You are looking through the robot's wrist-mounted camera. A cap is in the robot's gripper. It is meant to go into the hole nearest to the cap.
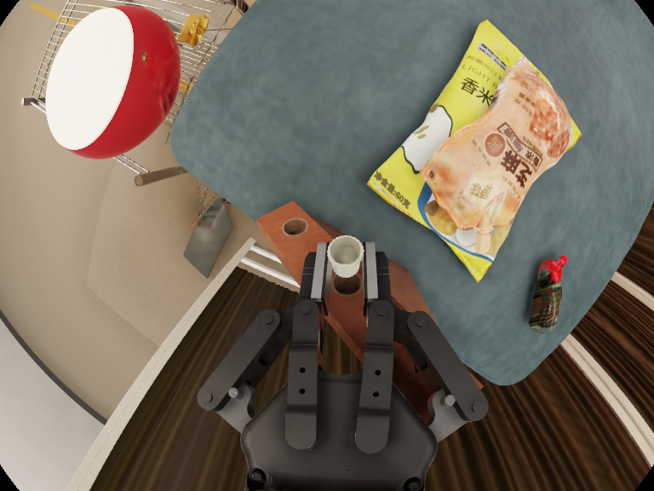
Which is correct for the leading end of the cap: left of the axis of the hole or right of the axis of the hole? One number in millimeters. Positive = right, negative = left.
-0.1
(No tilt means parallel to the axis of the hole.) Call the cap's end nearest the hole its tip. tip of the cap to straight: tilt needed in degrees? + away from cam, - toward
-13°
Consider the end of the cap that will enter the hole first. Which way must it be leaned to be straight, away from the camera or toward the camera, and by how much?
Toward the camera, 13°
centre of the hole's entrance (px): (347, 282)
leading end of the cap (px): (345, 266)
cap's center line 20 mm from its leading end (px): (344, 251)
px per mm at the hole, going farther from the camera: 1.3
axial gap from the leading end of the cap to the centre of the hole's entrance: 17.5 mm
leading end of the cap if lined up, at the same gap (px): (346, 266)
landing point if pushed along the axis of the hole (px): (346, 282)
